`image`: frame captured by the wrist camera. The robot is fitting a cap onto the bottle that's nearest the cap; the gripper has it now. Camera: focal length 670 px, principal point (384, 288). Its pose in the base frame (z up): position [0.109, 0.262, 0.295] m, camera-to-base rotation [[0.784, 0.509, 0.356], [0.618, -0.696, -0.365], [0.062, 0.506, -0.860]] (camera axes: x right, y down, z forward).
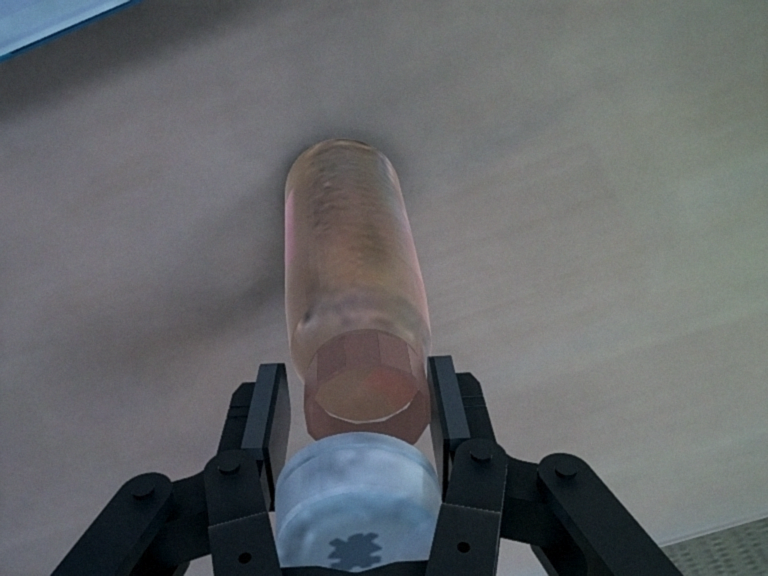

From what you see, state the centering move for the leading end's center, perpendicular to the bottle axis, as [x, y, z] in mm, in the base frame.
[-1.7, 7.9, 0.0]
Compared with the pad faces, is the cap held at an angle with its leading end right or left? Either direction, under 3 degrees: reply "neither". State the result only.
neither
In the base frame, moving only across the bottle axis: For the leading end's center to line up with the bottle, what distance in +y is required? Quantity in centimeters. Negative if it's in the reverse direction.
0.79
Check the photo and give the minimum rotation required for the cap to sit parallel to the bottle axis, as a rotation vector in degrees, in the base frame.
[0, 0, 0]
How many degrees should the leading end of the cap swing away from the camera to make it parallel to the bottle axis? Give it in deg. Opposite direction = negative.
0
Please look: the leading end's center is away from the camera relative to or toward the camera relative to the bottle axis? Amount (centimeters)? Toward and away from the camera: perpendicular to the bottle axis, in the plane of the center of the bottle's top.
Away, 0.72 cm
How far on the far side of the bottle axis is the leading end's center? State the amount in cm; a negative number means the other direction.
0.72
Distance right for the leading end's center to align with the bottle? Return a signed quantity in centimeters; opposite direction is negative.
0.37
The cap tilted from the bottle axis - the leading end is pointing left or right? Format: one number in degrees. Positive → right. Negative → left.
0
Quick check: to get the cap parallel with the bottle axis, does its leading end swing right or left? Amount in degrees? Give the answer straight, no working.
0 degrees
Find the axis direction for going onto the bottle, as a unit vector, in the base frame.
[0.00, 0.00, -1.00]
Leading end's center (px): (357, 492)
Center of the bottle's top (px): (368, 414)
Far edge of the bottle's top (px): (370, 461)
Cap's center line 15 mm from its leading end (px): (359, 542)
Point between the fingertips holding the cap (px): (357, 395)
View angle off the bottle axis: 41 degrees
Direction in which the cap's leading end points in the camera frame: [-0.06, -0.51, 0.86]
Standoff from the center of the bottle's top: 2.06 cm
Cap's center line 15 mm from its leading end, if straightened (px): (359, 542)
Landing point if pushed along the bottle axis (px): (355, 435)
